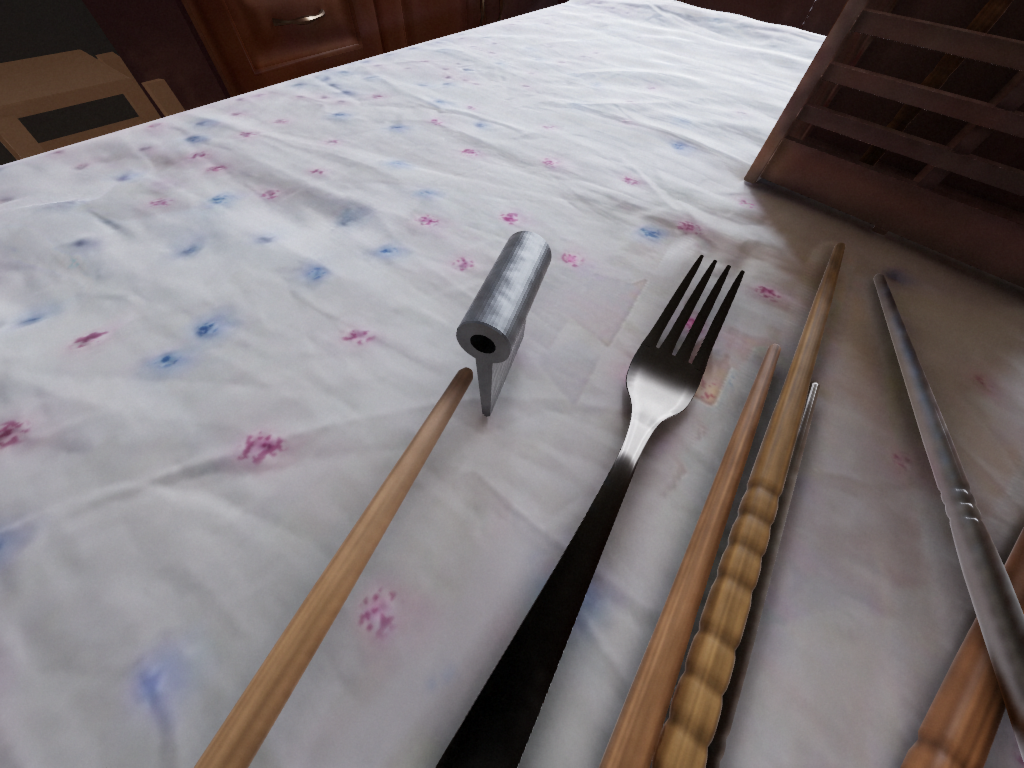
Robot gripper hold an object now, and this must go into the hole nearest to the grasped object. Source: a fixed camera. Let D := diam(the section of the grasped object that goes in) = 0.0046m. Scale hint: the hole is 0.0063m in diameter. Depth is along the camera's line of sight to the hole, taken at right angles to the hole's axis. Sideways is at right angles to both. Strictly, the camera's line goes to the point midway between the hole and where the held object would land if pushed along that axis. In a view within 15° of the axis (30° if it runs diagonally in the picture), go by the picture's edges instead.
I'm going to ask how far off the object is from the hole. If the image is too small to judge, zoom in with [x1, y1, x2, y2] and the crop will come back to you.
[350, 260, 530, 440]
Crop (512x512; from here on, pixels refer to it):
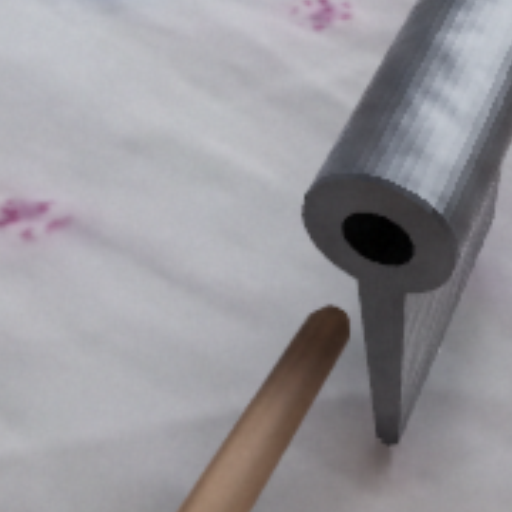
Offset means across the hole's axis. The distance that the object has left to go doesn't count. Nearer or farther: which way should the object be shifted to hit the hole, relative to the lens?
Nearer
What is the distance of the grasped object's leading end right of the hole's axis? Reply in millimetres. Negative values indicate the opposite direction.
0
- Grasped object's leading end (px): (336, 314)
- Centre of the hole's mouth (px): (377, 239)
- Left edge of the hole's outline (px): (342, 221)
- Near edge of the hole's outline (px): (388, 218)
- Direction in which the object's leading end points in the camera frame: [0.39, -0.76, 0.52]
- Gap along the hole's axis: 5 mm
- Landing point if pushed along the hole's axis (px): (360, 268)
